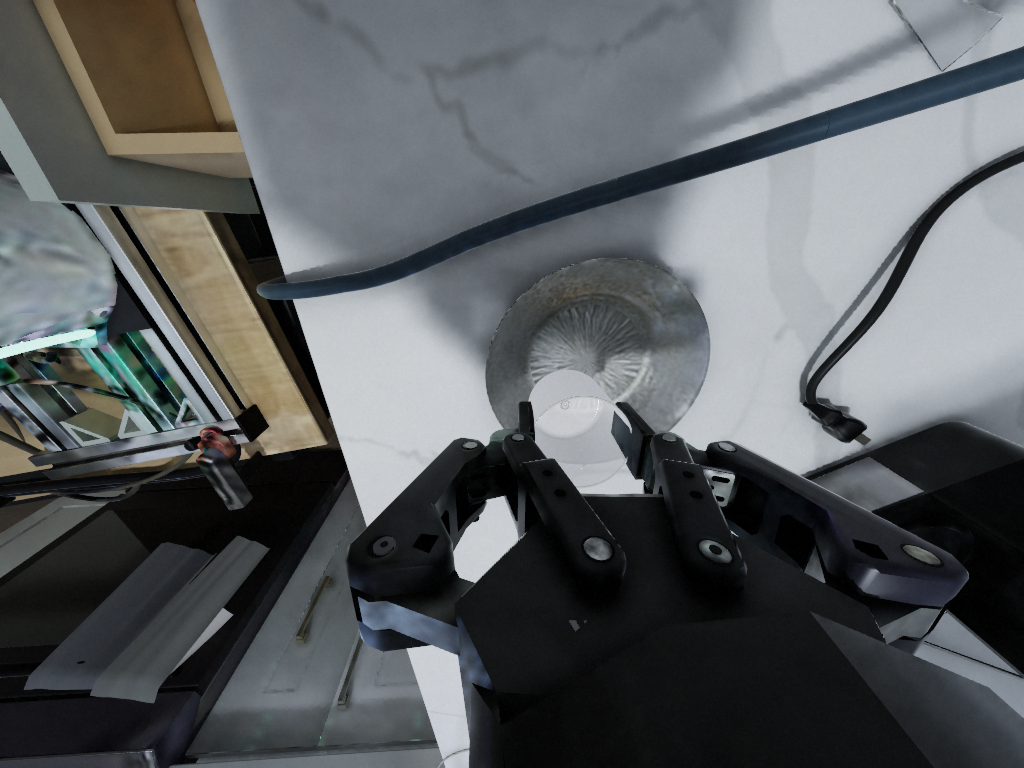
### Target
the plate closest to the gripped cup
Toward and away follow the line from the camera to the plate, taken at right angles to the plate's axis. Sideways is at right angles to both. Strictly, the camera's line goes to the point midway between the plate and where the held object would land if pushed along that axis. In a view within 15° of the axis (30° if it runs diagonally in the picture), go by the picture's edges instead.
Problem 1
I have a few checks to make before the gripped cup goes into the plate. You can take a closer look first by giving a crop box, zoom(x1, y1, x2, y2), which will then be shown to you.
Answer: zoom(300, 100, 760, 560)
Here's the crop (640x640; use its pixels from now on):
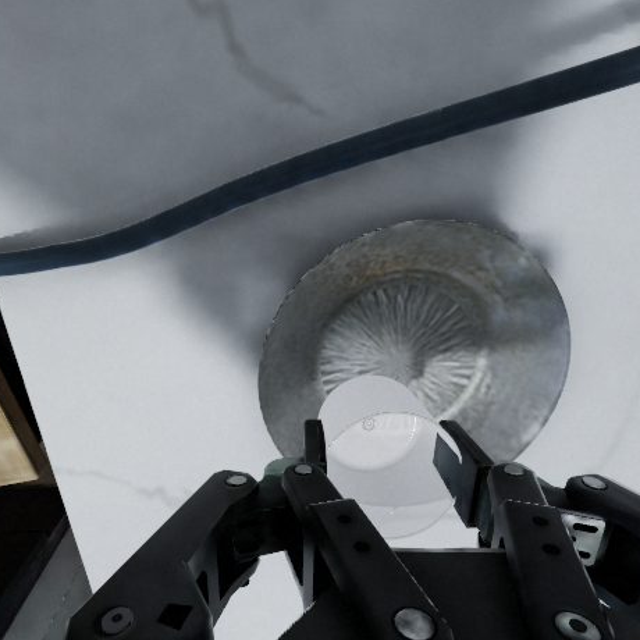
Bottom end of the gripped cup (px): (368, 423)
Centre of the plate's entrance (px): (413, 385)
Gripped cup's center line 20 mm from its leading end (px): (376, 442)
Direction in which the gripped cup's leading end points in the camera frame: [0.01, -0.31, 0.95]
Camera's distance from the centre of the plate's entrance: 19.3 cm
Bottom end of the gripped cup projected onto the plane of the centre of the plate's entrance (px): (366, 417)

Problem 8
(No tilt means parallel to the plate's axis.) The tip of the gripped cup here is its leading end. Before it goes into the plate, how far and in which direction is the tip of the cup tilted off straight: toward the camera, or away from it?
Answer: 8.3° away from the camera

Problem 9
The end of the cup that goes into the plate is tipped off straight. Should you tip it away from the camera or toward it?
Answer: toward

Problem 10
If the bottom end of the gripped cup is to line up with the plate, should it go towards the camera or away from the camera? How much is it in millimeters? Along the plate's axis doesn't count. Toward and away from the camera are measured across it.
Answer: 4.3 mm towards

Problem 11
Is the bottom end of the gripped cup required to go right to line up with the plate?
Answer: Yes

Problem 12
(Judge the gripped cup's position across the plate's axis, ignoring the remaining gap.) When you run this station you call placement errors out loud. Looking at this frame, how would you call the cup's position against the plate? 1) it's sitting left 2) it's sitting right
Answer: 1
